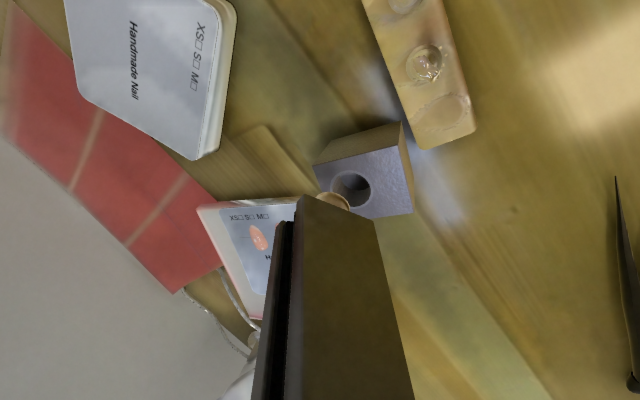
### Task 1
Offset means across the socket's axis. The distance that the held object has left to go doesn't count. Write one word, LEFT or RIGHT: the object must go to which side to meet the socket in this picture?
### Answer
RIGHT
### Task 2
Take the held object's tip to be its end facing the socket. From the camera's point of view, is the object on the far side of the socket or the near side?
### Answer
The near side
